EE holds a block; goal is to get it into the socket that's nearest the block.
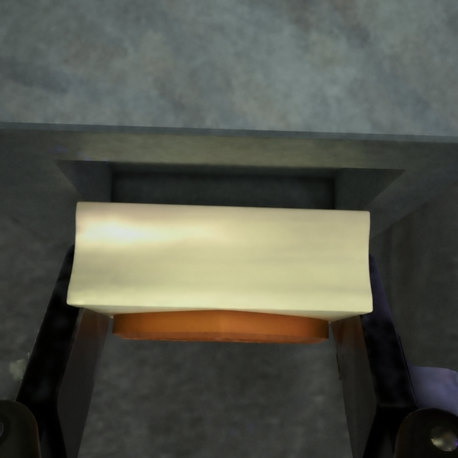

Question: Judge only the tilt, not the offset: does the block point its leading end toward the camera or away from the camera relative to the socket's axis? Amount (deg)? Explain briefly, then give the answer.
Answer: If it were straight, the block would be seen about 79° from end-on
It's seen about 79° from end-on
Its back end leans 79 - 79 = 0°
=> 0°

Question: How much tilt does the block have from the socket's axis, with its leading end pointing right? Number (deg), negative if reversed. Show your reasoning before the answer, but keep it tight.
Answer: Leading end at (224, 233)
20 mm back along its center line: (220, 328)
If it were straight, that would be at (222, 328)
The difference has a component of 1.6 px left
At about 4.85 px/mm, that's 1.6 / 4.85 = 0.3 mm
Its back end leans asin(0.3 / 20) = 1° that way, so its leading end points right
=> 1

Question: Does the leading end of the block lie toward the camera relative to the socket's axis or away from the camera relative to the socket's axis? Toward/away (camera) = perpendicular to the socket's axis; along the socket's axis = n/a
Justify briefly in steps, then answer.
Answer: Leading end at (224, 233), socket at (227, 205)
Gap along the axis ≈ 2.3 mm
Pushed straight in, it lands at (224, 223)
Its miss has a component of 17.8 px away from the camera
Scale that way ≈ 1.07 px/mm
Offset = 17.8 / 1.07 = 16.6 mm
=> Away
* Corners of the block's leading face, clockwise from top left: (76, 200), (370, 210), (323, 255), (123, 249)
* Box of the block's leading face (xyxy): [76, 200, 370, 255]
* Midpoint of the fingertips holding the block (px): (222, 274)
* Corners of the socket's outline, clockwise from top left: (51, 159), (407, 169), (335, 233), (109, 229)
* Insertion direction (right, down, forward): [0.01, -0.97, 0.25]
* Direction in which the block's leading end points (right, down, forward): [0.02, -0.96, 0.26]
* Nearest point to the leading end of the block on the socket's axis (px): (227, 217)
